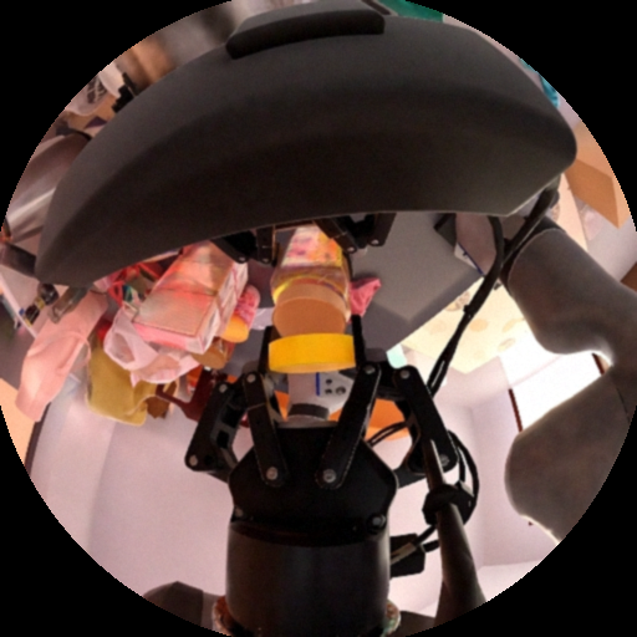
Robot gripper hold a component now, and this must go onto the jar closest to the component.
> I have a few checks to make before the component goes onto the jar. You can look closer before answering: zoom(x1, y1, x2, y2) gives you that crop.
zoom(240, 270, 420, 450)
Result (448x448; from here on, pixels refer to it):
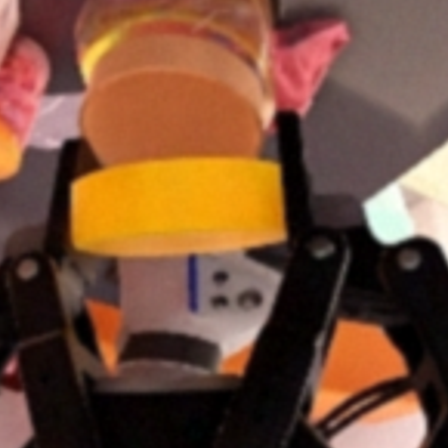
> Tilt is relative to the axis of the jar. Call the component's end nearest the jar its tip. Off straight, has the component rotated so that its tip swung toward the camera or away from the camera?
Toward the camera
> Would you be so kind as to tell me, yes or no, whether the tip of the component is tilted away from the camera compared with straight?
No
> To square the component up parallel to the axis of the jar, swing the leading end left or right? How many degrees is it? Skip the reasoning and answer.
right, 10°
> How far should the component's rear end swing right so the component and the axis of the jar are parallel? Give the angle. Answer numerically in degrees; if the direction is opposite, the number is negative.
-10
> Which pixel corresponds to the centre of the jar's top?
(170, 136)
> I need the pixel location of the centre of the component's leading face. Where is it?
(182, 186)
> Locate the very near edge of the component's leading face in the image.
(197, 157)
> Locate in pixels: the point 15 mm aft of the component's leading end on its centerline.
(185, 242)
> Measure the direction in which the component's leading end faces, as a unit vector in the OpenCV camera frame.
[-0.07, -0.95, 0.31]
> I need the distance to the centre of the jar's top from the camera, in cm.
16.2 cm
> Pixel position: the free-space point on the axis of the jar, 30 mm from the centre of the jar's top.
(158, 226)
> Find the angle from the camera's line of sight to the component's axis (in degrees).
78°
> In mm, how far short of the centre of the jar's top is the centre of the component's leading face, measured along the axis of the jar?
17.4 mm
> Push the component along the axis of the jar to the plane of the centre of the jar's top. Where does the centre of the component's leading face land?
(187, 136)
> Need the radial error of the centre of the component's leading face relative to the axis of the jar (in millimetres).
4.9 mm
